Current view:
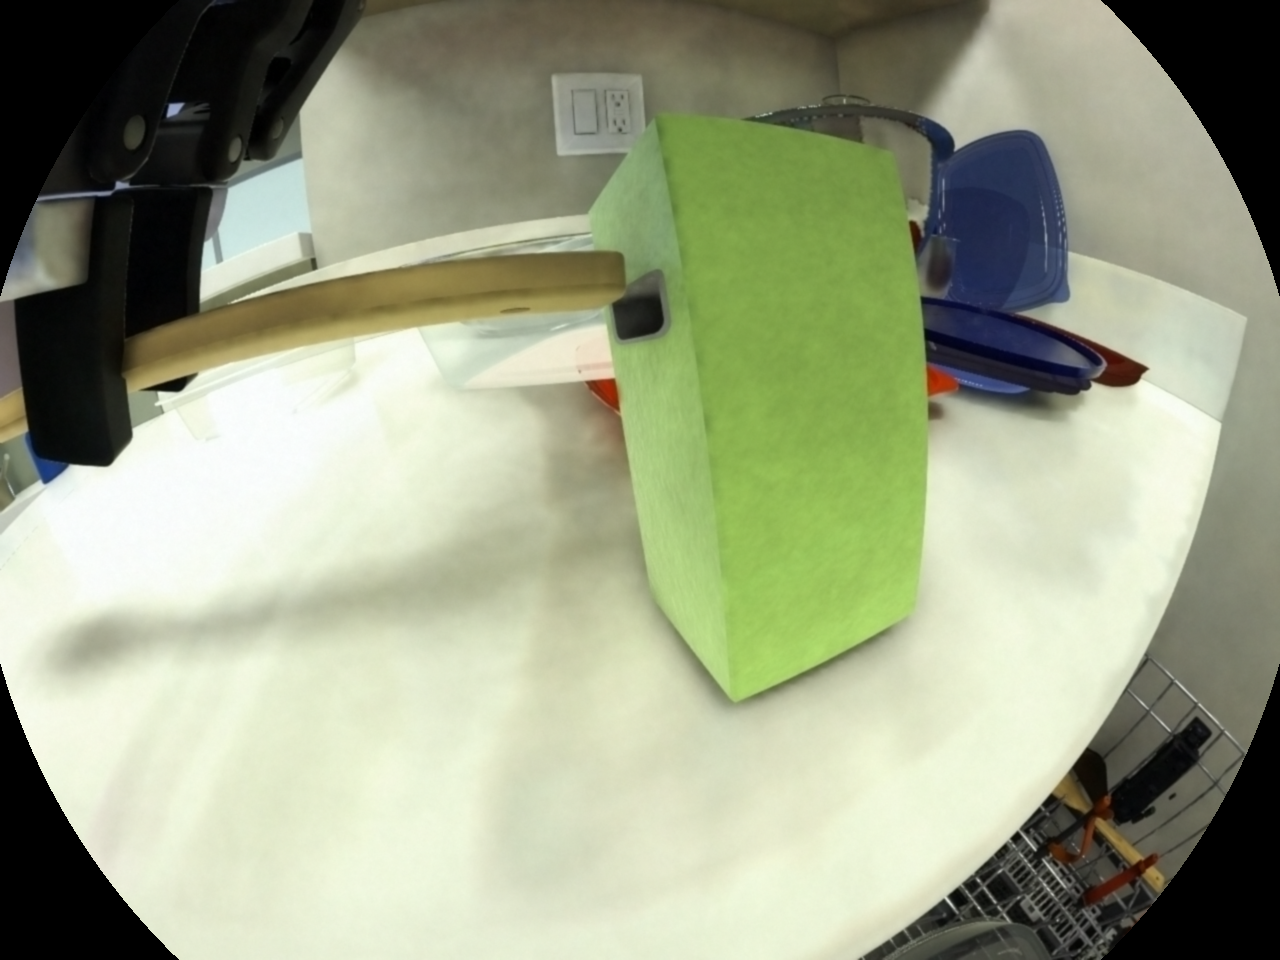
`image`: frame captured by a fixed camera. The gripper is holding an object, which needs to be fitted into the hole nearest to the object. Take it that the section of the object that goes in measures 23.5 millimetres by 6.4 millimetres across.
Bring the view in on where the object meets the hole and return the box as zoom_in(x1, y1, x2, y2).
zoom_in(190, 80, 880, 770)
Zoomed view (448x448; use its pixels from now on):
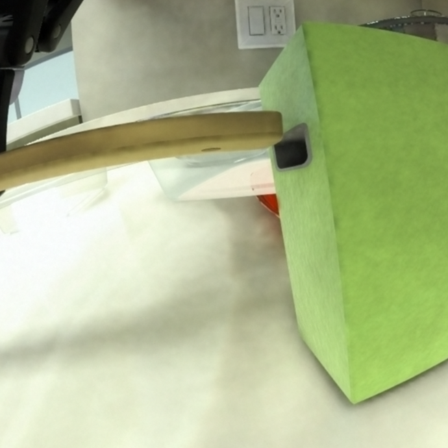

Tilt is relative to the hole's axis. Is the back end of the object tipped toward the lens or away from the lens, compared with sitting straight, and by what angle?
Toward the lens, 2.7°

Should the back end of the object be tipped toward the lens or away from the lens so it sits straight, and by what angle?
Away from the lens, 2.7°

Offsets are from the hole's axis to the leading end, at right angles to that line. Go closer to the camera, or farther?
Farther.

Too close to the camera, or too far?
Too close.

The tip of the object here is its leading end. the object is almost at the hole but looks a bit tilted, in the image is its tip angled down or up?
its tip is angled down.

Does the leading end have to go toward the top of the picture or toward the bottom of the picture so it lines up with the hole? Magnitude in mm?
down, 5.1 mm
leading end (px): (273, 132)
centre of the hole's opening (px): (288, 151)
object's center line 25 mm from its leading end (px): (166, 139)
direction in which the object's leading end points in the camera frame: [0.93, -0.15, 0.34]
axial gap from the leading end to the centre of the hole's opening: 4.4 mm
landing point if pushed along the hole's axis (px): (290, 130)
